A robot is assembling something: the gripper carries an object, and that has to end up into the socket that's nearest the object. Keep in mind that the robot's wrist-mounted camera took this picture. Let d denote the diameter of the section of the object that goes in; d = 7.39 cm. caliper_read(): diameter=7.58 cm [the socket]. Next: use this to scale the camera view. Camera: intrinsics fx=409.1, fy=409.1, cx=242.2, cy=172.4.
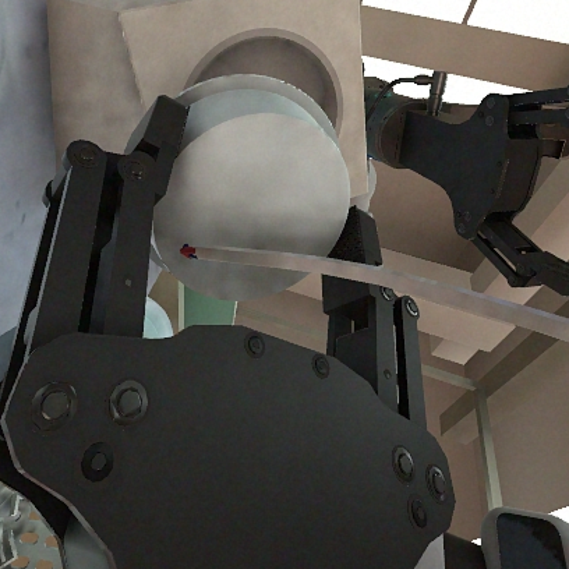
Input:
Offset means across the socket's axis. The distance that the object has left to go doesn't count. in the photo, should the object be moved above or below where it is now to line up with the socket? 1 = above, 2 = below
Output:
1

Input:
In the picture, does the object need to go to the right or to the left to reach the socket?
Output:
It needs to go to the right.

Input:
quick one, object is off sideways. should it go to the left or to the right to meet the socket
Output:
to the right

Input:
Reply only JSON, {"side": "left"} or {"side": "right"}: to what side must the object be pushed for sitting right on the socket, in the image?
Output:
{"side": "right"}
